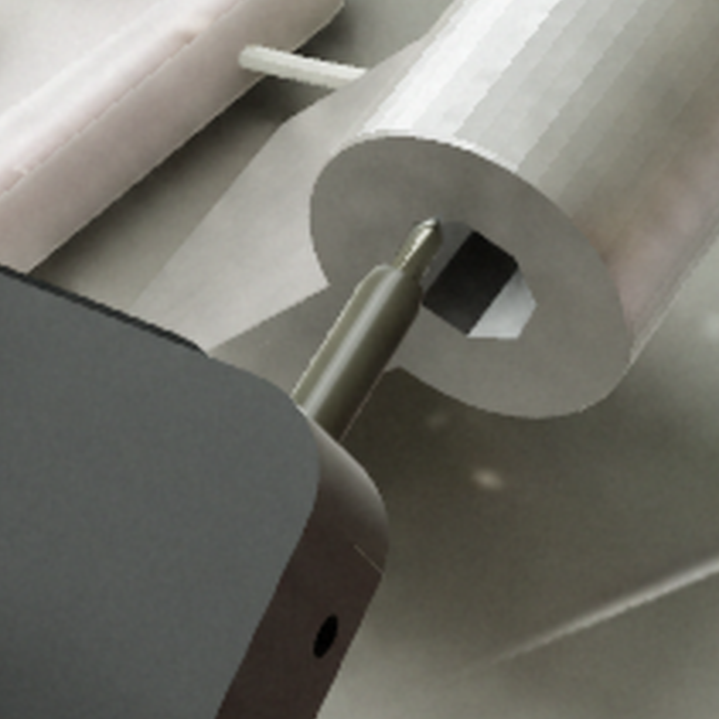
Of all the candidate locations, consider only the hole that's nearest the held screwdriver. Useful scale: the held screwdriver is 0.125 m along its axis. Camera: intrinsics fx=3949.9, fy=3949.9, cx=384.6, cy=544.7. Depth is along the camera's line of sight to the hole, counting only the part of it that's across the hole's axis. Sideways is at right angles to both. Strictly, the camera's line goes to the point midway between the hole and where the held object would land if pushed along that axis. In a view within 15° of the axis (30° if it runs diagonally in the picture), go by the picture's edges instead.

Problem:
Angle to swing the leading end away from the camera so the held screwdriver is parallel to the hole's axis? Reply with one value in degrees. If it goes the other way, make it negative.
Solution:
+12
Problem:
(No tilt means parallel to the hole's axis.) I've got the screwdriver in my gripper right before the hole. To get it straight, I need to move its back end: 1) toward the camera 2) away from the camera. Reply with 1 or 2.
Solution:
1
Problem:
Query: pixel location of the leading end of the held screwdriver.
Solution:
(443, 210)
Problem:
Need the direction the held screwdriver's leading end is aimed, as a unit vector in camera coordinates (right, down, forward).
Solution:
[0.48, -0.80, 0.37]
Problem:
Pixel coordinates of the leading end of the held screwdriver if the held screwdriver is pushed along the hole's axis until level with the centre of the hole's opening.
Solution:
(445, 208)
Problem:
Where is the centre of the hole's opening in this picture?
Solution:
(465, 280)
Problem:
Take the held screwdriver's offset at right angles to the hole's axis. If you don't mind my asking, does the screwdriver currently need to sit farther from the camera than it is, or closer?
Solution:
farther
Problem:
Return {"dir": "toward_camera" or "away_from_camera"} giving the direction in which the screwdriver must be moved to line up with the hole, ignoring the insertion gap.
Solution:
{"dir": "away_from_camera"}
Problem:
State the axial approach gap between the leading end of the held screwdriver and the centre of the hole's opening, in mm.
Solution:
0
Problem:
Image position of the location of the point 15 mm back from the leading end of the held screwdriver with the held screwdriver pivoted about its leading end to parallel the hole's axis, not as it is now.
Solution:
(357, 322)
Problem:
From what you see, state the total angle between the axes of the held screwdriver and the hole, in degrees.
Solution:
13
